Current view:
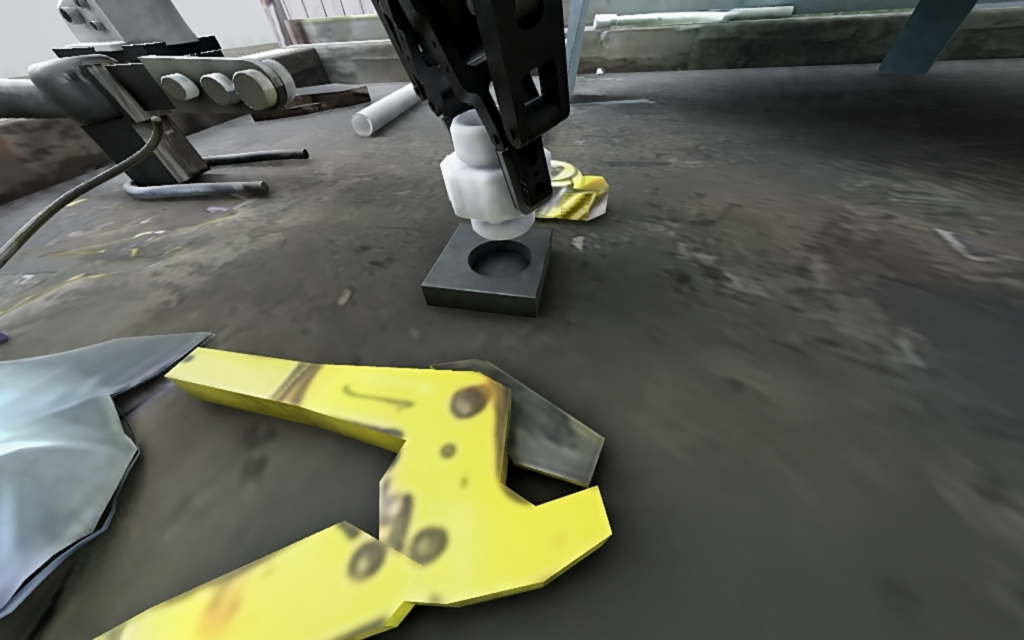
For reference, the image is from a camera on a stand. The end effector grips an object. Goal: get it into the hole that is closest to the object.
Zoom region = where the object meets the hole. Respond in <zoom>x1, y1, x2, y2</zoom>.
<zoom>430, 130, 640, 340</zoom>
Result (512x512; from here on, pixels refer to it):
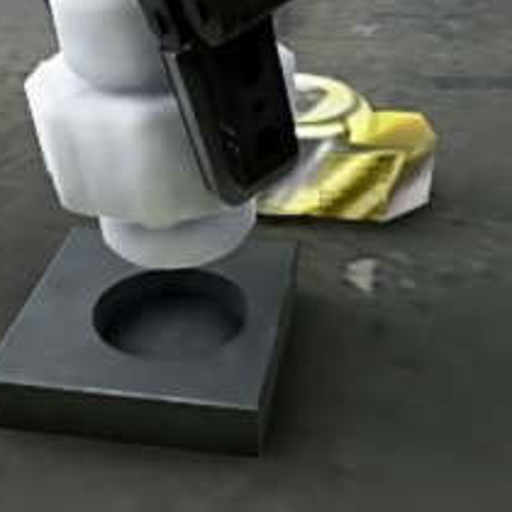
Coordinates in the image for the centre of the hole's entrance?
[170, 310]
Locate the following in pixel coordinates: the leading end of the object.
[180, 229]
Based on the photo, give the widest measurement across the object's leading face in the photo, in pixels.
145
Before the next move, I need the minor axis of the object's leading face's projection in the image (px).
76
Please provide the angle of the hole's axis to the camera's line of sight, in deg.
56
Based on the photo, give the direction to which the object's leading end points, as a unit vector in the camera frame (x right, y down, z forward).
[0.11, 0.68, 0.73]
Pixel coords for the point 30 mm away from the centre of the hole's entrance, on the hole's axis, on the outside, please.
[162, 212]
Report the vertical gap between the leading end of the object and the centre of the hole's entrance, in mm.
17.0
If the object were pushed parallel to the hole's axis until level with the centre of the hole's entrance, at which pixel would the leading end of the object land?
[183, 281]
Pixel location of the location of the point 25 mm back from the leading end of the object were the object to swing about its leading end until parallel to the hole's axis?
[174, 141]
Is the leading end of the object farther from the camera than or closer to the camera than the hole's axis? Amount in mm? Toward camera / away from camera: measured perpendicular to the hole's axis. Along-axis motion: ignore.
14.3 mm farther
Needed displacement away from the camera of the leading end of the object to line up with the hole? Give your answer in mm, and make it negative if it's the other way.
-14.3
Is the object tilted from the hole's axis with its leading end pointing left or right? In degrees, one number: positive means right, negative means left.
4
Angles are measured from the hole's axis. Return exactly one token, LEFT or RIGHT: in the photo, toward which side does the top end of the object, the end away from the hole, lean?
LEFT
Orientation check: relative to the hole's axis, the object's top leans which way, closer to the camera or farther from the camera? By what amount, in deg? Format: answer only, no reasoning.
1° closer
